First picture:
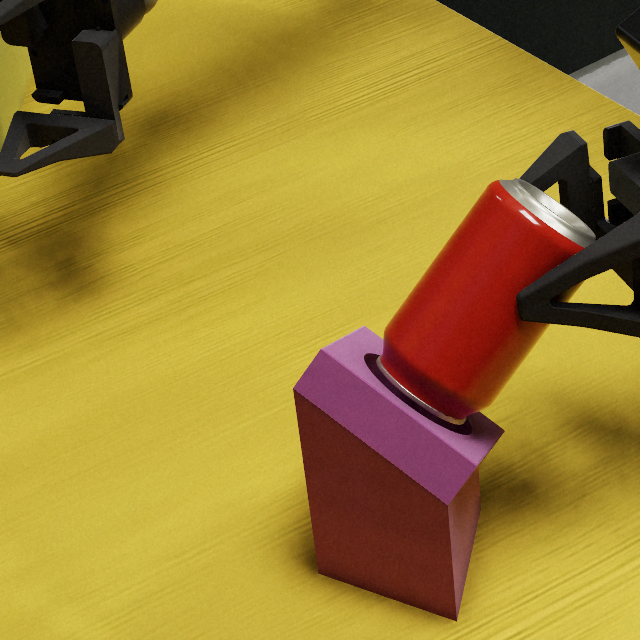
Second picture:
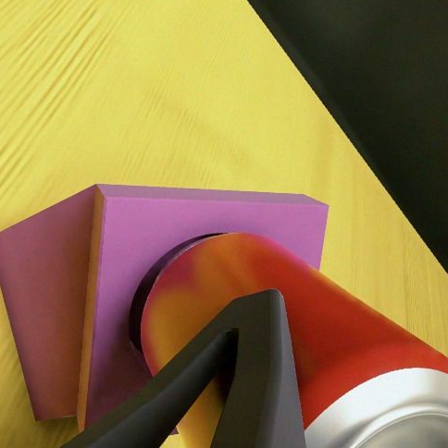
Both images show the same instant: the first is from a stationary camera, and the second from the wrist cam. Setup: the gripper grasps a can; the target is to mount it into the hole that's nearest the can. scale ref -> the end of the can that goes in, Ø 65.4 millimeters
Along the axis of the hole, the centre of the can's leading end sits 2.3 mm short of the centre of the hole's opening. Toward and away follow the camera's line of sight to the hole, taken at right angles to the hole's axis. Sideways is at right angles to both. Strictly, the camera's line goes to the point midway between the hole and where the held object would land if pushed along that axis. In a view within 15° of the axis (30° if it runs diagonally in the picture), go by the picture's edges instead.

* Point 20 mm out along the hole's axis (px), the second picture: [230, 334]
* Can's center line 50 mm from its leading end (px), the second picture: [268, 361]
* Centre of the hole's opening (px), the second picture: [213, 312]
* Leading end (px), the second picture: [215, 299]
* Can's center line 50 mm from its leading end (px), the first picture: [477, 312]
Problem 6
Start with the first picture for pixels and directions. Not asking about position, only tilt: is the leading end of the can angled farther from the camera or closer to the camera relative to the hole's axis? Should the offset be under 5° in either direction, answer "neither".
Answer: neither
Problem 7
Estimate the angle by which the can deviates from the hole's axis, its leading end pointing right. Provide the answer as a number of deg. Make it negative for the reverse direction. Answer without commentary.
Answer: -0.1
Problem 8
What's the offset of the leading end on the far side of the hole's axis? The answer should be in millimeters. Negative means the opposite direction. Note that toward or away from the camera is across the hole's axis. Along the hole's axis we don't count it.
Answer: -6.4
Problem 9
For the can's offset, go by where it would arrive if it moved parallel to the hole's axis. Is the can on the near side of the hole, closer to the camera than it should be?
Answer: Yes
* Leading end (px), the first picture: [419, 392]
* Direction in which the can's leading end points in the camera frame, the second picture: [-0.44, -0.19, 0.88]
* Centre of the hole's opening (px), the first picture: [418, 393]
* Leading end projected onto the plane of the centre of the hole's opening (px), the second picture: [214, 297]
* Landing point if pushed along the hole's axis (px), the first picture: [416, 395]
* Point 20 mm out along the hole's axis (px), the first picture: [441, 362]
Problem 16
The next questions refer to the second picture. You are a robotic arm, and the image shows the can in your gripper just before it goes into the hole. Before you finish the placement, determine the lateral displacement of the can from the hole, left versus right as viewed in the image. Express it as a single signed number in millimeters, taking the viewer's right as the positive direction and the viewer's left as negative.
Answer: +4.0 mm
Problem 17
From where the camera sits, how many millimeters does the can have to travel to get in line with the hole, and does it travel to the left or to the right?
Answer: 4.0 mm, to the left
